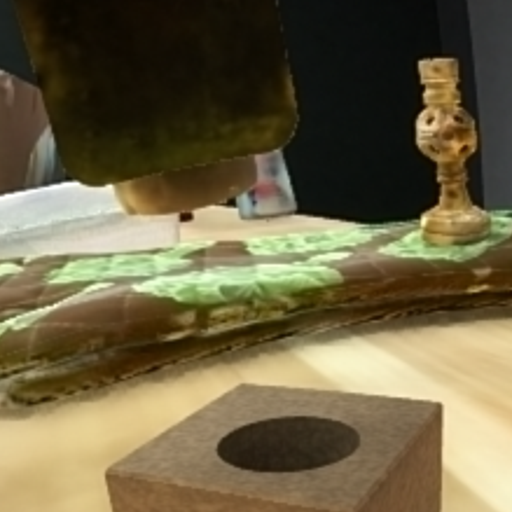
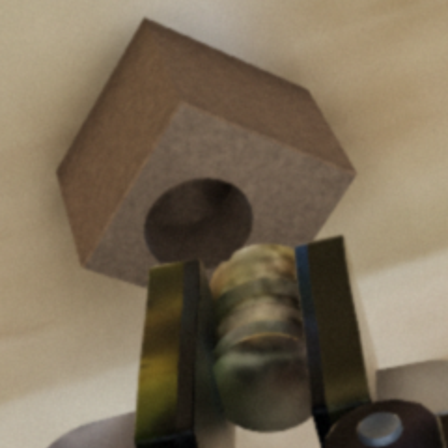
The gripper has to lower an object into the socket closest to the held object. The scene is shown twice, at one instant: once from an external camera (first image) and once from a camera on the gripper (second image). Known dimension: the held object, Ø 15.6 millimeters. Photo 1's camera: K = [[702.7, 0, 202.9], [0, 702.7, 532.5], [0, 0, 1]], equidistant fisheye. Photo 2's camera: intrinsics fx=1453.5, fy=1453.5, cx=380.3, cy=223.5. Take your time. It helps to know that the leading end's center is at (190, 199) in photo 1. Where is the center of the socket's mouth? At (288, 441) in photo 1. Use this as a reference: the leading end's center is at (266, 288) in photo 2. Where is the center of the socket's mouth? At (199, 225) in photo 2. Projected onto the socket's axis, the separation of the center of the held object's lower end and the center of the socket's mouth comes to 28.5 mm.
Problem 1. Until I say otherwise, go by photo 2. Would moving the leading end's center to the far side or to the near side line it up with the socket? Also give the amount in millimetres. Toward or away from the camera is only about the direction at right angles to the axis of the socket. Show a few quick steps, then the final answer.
Photo 2: leading end at (266, 288), socket at (199, 225)
Photo 1: leading end at (190, 199), socket at (288, 441)
Let g be the gap along the axis, d the offset away from photo 2's camera, and s the offset to the right in photo 2
s ≈ 5.3 mm
In photo 2 it looks 11.1 mm out along the axis: 0.58 g + 0.82 d - 0.02 s = 11.1
In photo 1 it looks 27.4 mm out along the axis: 0.92 g + 0.13 d + 0.36 s = 27.4
Solving: g = 28.6 mm, d = -6.6 mm
Final answer: far side, 6.6 mm
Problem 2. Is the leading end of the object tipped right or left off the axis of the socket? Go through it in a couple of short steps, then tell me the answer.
Leading end at (266, 288)
20 mm back along its center line: (270, 375)
If it were straight, that would be at (306, 381)
The difference has a component of 31.0 px left
At about 8.21 px/mm, that's 31.0 / 8.21 = 3.8 mm
Its tail end leans asin(3.8 / 20) = 11° that way, so its leading end points right
Final answer: right
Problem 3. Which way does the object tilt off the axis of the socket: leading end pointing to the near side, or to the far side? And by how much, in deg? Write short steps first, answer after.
Leading end at (266, 288)
20 mm back along its center line: (270, 375)
If it were straight, that would be at (306, 381)
The difference has a component of 16.6 px to the near side
At about 6.07 px/mm, that's 16.6 / 6.07 = 2.7 mm
Its tail end leans asin(2.7 / 20) = 8° that way, so its leading end points to the far side
Final answer: far side, 8 degrees
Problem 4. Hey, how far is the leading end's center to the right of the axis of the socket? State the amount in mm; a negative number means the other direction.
5.3
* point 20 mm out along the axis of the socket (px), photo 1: (272, 270)
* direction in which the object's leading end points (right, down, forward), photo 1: [0.20, 0.73, 0.66]
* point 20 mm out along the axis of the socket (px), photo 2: (229, 302)
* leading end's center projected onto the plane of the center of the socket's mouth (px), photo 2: (218, 179)
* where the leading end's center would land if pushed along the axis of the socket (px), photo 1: (221, 438)
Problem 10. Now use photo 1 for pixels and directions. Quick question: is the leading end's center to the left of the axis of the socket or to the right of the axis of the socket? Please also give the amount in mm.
left, 7.8 mm
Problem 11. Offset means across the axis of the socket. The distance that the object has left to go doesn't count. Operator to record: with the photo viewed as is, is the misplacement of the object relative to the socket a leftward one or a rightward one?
Leftward
